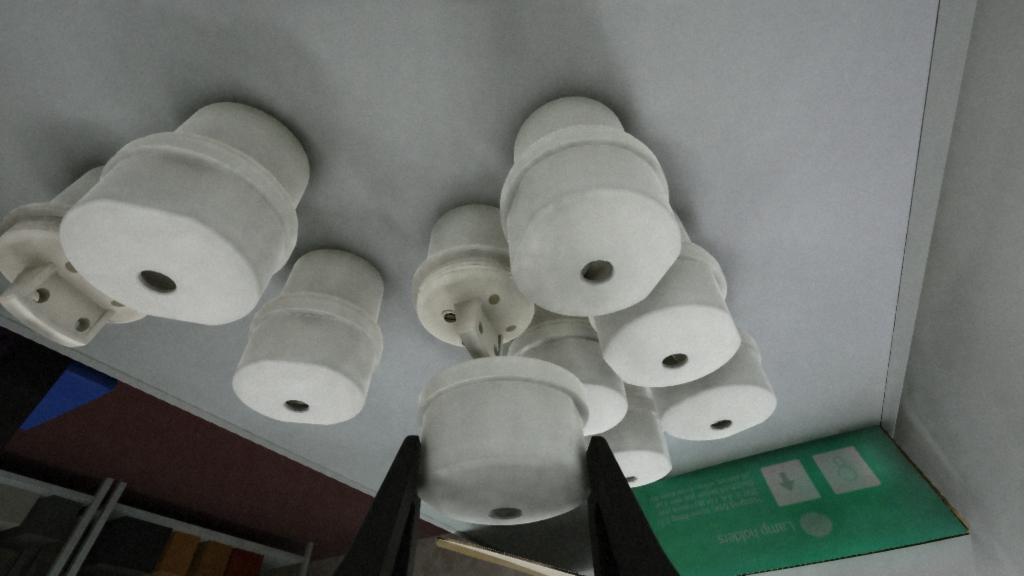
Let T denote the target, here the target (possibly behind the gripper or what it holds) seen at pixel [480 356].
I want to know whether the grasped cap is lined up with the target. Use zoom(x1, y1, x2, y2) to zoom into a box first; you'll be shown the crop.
zoom(400, 310, 660, 570)
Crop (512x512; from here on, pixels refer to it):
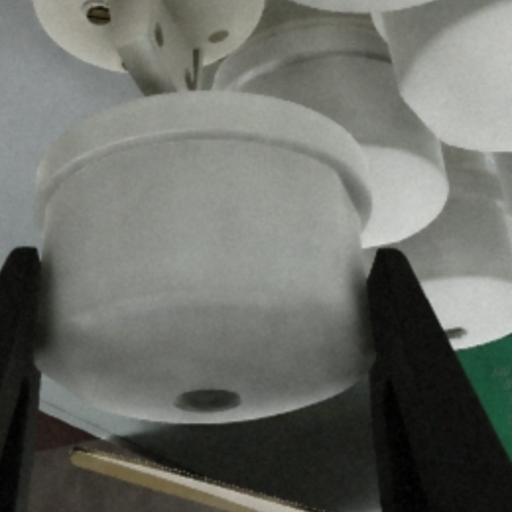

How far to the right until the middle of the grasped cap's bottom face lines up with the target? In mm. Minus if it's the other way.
-7.3

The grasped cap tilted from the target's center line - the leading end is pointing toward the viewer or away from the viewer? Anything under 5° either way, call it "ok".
ok

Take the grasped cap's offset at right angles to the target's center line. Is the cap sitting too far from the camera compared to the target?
No

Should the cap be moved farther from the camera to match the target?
Yes

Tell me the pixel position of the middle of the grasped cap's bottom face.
(203, 184)

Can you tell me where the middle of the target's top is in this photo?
(158, 91)

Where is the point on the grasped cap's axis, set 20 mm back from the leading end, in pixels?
(206, 314)

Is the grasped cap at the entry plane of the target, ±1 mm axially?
No

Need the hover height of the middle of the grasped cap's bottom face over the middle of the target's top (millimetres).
18.3

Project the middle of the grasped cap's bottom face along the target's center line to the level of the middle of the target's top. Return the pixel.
(201, 87)
